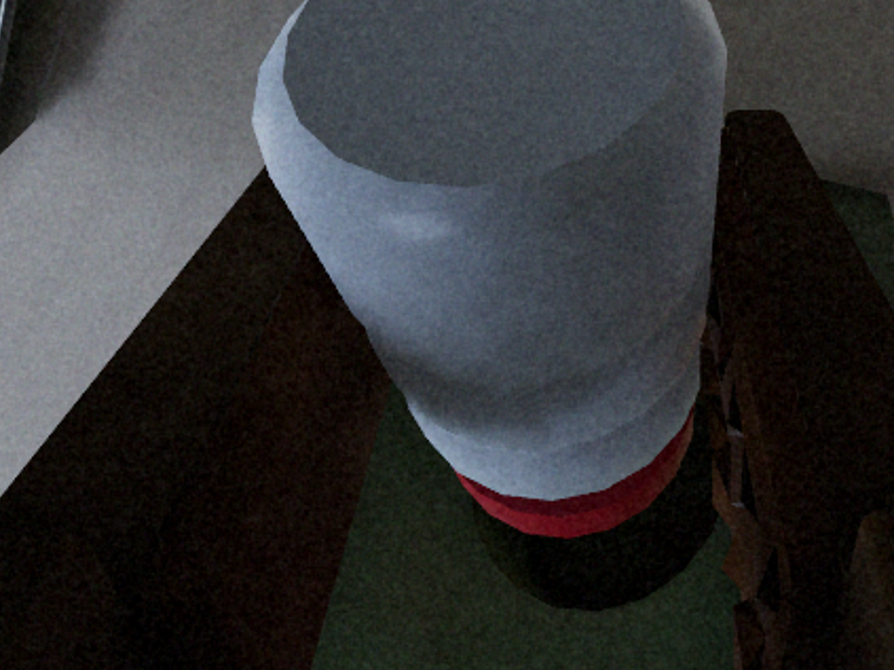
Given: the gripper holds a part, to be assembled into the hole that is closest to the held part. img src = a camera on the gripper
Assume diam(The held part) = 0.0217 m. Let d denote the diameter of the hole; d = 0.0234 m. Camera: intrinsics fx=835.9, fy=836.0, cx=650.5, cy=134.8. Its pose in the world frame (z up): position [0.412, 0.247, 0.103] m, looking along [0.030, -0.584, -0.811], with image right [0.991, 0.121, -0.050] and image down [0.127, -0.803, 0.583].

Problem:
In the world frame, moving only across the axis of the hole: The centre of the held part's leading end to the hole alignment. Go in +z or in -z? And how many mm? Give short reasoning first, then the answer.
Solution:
Move right ≈ 1.0 mm, along [0.95, 0.33, 0.01]
Move down in the image ≈ 2.7 mm, along [0.08, -0.26, 0.96]
z: 1.0 × 0.01 + 2.7 × 0.96 = 2.6 mm
So: +z, 2.6 mm
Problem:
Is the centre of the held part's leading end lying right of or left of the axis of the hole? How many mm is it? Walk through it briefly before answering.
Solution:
Leading end at (572, 409), hole at (597, 458)
Gap along the axis ≈ 4.8 mm
Pushed straight in, it lands at (587, 428)
Its miss has a component of 11.4 px left
Scale that way ≈ 10.89 px/mm
Offset = 11.4 / 10.89 = 1.0 mm
So: Left, 1.0 mm
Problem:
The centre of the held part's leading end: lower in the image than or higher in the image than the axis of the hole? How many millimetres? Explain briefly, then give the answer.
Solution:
Leading end at (572, 409), hole at (597, 458)
Gap along the axis ≈ 4.8 mm
Pushed straight in, it lands at (587, 428)
Its miss has a component of 30.5 px up in the image
Scale that way ≈ 11.41 px/mm
Offset = 30.5 / 11.41 = 2.7 mm
So: Higher, 2.7 mm
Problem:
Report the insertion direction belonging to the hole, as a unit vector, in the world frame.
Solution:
[0.32, -0.91, -0.28]
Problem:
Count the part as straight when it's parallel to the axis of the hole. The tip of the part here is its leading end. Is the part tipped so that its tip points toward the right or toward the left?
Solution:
Its tip points toward the left.
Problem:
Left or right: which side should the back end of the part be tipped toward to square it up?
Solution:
Left
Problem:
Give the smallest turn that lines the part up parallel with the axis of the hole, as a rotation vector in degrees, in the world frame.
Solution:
[2, -3, 11]
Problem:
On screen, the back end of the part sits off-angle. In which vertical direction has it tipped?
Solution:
Up
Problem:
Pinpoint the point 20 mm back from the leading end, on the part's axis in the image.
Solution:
(546, 292)
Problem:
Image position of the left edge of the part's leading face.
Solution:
(449, 409)
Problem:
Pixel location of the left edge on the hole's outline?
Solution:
(470, 467)
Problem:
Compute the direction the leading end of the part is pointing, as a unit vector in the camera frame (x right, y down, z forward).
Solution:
[0.02, 0.64, 0.76]
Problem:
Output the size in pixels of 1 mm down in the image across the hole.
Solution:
11.7
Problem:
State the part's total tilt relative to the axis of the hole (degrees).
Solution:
12°
